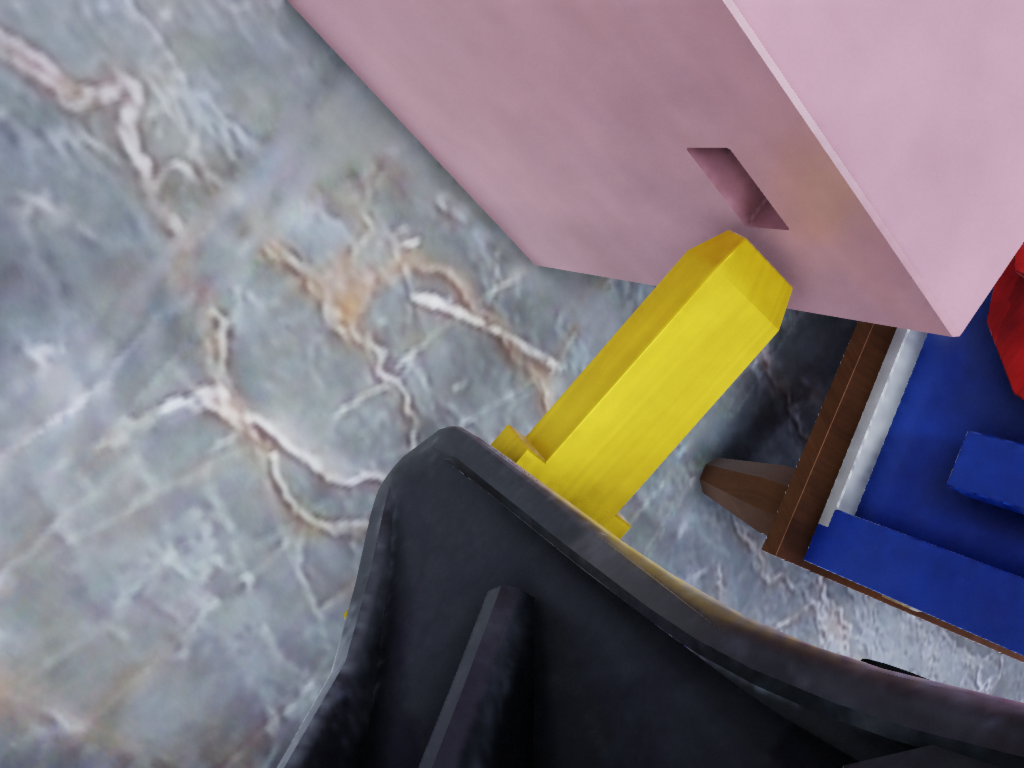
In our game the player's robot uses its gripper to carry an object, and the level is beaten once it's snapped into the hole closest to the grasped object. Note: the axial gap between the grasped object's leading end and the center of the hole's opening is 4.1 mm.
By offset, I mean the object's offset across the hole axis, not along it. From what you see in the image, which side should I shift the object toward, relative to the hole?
The left
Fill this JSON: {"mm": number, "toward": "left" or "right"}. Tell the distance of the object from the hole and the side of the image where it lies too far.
{"mm": 7.1, "toward": "right"}
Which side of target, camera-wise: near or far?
Far.
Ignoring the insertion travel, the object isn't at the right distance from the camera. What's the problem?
It's too far from the camera.
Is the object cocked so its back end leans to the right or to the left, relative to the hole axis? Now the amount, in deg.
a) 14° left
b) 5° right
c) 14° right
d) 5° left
d
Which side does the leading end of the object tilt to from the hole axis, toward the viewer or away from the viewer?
Toward
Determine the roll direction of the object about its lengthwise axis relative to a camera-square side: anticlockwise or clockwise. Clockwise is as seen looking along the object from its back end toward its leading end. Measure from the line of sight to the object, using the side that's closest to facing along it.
Clockwise
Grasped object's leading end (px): (761, 258)
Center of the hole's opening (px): (737, 189)
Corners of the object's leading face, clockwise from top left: (724, 225), (746, 236), (798, 291), (776, 279)
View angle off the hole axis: 64°
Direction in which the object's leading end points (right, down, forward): [0.65, -0.75, -0.08]
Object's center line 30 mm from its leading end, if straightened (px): (613, 460)
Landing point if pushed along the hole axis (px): (780, 232)
